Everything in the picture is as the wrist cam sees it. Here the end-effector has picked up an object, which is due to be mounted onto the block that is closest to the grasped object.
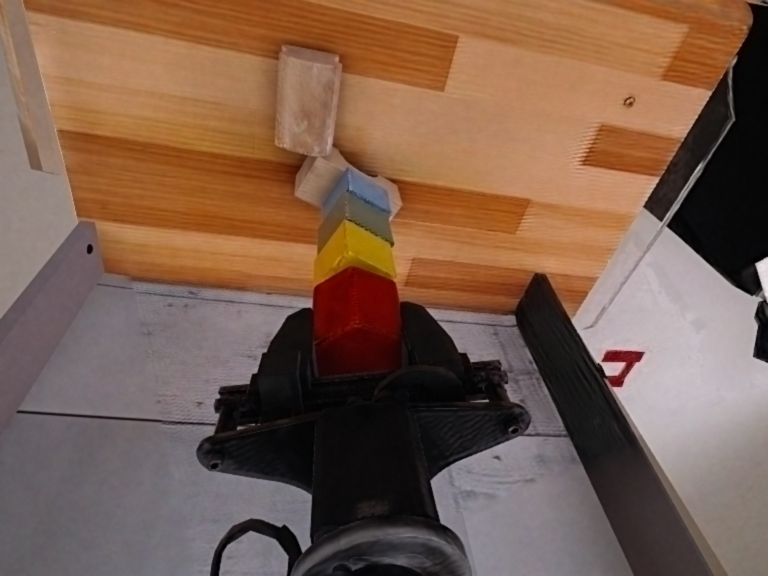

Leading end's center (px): x=356, y=303
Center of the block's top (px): x=355, y=286
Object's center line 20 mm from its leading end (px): x=358, y=330
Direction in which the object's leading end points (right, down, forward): [-0.09, -0.57, 0.82]
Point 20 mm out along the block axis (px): x=357, y=315
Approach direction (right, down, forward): [-0.10, -0.62, 0.78]
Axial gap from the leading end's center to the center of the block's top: 4.9 mm
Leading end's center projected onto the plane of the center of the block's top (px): x=355, y=296
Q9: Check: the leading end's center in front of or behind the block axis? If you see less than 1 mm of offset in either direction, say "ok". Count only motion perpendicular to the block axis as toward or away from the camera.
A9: Behind
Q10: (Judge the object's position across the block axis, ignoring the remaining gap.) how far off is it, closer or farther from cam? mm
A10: farther, 5.9 mm
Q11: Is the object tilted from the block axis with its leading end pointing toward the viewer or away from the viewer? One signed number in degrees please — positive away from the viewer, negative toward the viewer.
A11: +4
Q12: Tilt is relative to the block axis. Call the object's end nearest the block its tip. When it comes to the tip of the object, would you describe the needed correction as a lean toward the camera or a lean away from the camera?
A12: Toward
